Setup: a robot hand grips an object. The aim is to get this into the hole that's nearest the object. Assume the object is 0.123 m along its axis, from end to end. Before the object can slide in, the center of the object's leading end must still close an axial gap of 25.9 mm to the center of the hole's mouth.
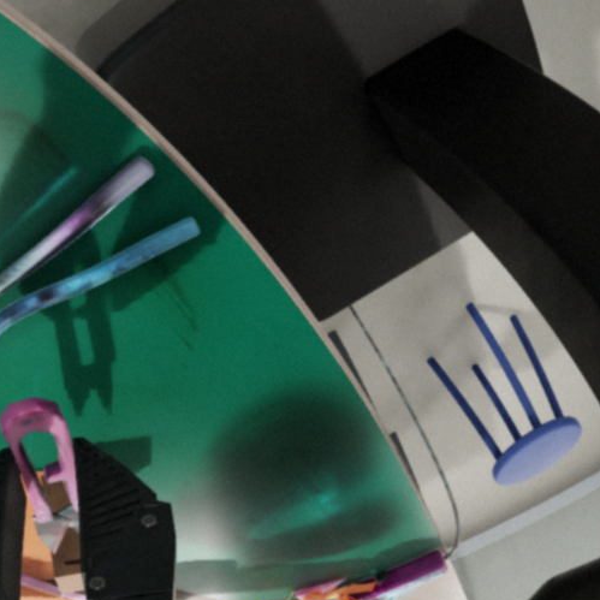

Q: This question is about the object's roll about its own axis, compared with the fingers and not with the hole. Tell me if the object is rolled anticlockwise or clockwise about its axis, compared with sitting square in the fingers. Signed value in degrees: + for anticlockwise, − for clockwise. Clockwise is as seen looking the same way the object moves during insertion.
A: 15

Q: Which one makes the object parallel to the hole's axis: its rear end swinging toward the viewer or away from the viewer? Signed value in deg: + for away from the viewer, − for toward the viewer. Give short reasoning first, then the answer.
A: If it were straight, the object would be seen about 24° from end-on
It's seen about 24° from end-on
Its rear end leans 24 - 24 = 0°
Final answer: 0
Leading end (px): (71, 547)
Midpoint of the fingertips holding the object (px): (48, 471)
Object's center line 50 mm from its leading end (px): (56, 504)
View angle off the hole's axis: 22 degrees
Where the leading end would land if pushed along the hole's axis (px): (76, 564)
